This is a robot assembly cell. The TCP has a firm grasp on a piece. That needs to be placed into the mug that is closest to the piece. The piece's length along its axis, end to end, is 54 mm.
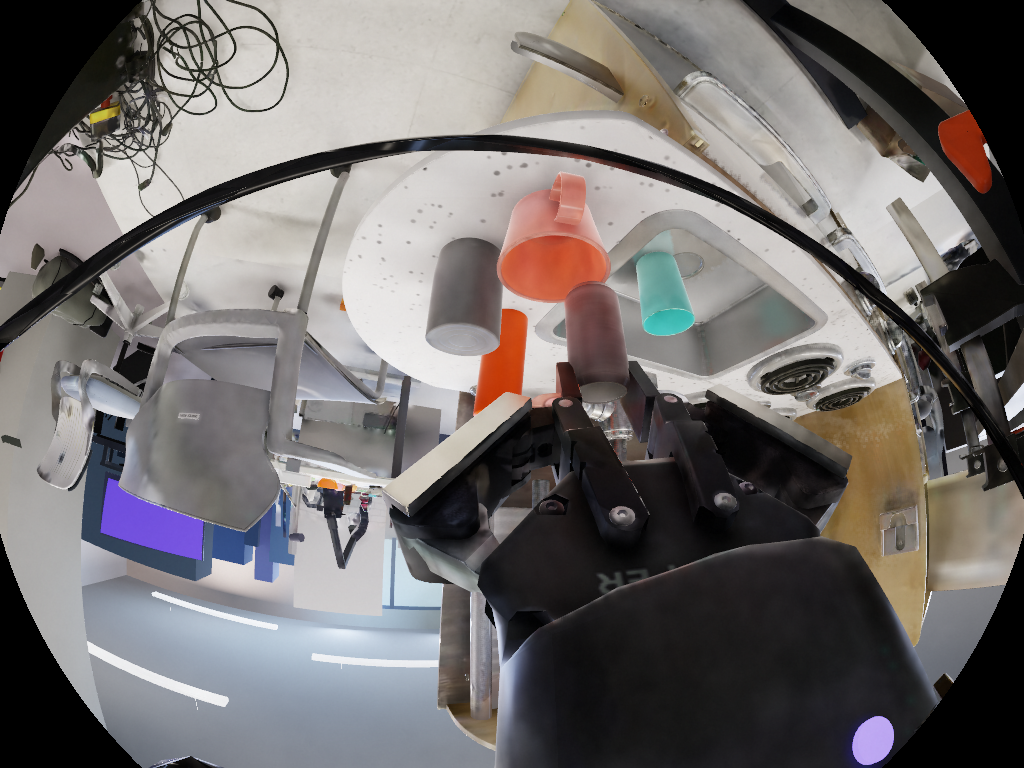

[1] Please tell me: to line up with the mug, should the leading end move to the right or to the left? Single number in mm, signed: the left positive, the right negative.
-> 17.8
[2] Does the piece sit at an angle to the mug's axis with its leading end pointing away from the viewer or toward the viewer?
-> Away
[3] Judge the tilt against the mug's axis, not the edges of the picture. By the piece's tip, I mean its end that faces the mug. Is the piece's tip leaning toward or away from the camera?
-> It's leaning away from the camera.
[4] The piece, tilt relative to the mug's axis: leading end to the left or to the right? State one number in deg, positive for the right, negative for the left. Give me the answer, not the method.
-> -1
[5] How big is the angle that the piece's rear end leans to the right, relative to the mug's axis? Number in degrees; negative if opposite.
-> 1
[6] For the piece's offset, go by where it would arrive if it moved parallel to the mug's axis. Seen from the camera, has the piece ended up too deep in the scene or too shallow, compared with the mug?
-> Too deep
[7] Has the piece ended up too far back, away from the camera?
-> Yes
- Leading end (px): [590, 296]
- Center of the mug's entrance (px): [554, 272]
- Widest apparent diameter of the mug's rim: 105 px
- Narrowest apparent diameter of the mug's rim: 65 px
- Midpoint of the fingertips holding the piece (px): [595, 377]
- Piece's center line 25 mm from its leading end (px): [595, 337]
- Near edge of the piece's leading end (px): [590, 279]
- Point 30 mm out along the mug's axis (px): [555, 322]
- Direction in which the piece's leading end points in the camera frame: [0.03, -0.90, 0.44]
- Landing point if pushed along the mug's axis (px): [588, 278]
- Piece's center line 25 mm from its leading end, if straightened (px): [594, 339]
